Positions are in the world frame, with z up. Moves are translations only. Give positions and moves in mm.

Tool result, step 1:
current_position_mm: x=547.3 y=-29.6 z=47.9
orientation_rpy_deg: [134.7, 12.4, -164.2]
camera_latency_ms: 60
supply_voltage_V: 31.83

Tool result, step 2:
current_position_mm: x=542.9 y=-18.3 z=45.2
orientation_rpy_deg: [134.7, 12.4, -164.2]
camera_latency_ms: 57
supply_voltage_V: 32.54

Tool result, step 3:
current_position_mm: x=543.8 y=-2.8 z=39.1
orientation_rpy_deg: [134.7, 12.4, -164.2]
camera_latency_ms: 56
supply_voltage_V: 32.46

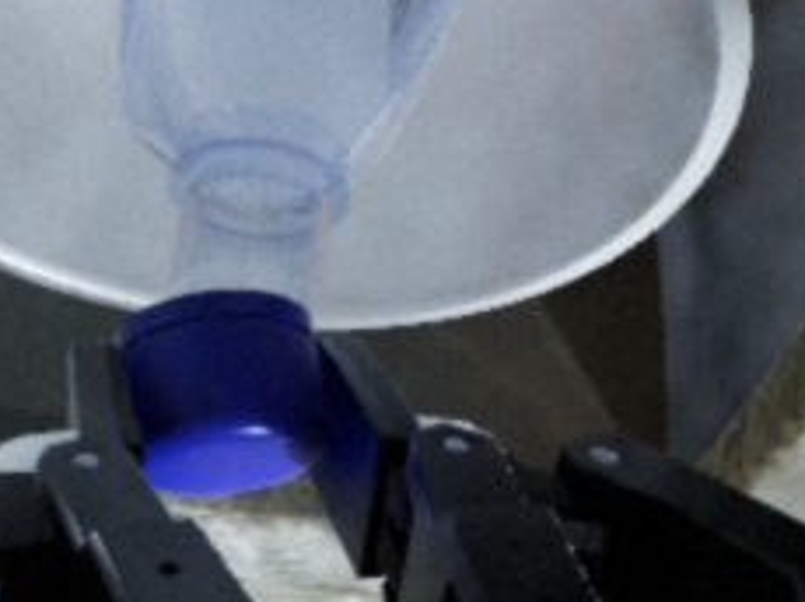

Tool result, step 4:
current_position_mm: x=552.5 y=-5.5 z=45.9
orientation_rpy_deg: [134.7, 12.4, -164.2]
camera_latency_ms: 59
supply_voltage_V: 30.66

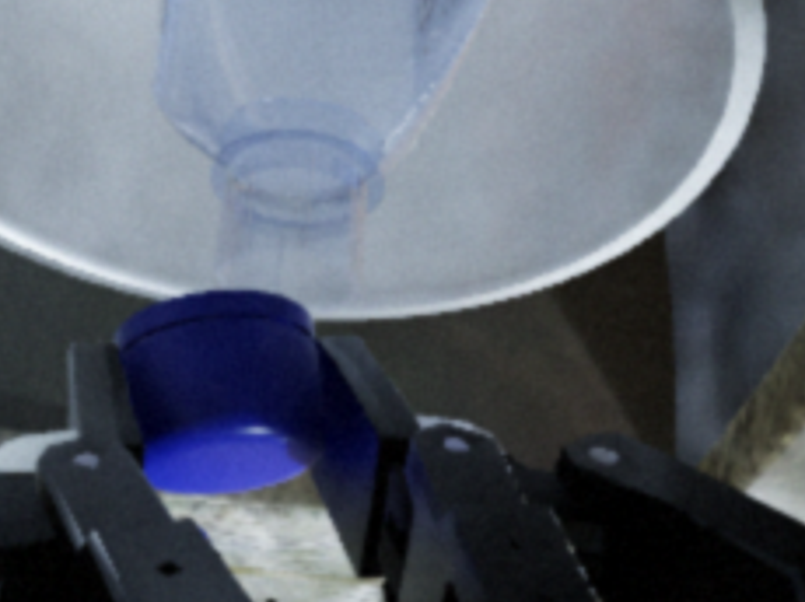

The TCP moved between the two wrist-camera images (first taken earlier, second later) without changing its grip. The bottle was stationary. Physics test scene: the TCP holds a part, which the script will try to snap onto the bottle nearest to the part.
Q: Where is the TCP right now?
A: x=552.5 y=-5.5 z=45.9
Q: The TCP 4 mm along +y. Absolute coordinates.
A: x=552.5 y=-1.5 z=45.9
